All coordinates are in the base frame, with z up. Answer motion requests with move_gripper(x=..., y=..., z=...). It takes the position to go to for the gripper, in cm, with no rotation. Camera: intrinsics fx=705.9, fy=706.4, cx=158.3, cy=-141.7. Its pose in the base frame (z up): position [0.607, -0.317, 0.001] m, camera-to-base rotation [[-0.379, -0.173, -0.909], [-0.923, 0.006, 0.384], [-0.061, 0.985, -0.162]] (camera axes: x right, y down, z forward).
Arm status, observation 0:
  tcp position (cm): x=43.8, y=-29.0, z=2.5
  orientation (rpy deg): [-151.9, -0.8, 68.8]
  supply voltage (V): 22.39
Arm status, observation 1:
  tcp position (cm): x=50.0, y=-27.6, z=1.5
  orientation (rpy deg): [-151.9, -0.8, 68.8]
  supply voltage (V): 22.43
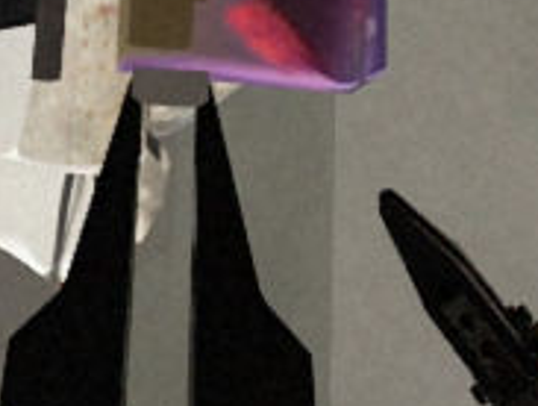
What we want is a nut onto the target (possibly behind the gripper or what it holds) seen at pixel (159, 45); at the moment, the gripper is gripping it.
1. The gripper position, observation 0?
x=43.8, y=-29.0, z=2.5

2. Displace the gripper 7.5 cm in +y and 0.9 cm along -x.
move_gripper(x=49.1, y=-20.1, z=1.5)

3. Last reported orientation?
[-151.9, -0.8, 68.8]
